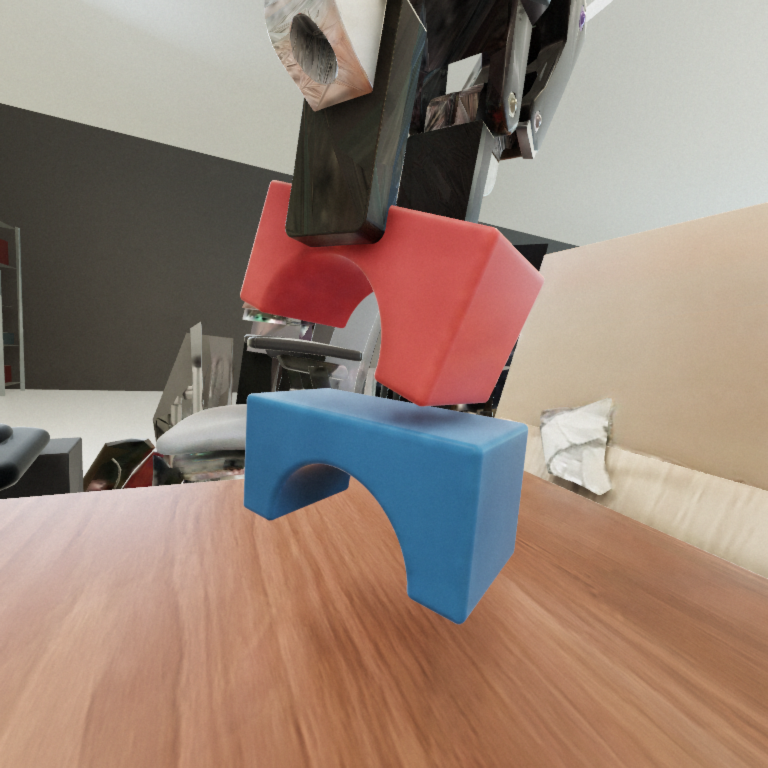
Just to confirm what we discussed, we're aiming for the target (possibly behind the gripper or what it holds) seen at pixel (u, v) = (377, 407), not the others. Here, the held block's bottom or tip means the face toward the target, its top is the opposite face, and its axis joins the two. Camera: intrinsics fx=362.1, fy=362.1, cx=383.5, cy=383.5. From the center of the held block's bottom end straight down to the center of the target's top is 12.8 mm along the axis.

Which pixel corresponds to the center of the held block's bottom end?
(355,348)
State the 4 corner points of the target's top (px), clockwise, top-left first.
(244,393), (328,387), (531,423), (481,448)
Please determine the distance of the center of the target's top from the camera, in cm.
8.3 cm
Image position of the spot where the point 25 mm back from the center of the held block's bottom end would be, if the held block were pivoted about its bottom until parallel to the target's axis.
(362,240)
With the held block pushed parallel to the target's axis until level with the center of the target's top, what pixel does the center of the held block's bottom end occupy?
(352,401)
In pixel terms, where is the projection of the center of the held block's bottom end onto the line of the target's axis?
(381,351)
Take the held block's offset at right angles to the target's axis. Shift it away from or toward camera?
Toward
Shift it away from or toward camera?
Toward
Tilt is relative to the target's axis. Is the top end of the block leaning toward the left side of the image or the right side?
Right side
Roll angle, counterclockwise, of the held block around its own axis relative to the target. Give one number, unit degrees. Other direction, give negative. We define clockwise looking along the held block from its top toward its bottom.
-2
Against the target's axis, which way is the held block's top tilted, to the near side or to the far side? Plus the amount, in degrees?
Near side, 9 deg
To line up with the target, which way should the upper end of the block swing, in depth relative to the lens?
Away from the lens
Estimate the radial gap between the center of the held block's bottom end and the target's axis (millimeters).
8.3 mm
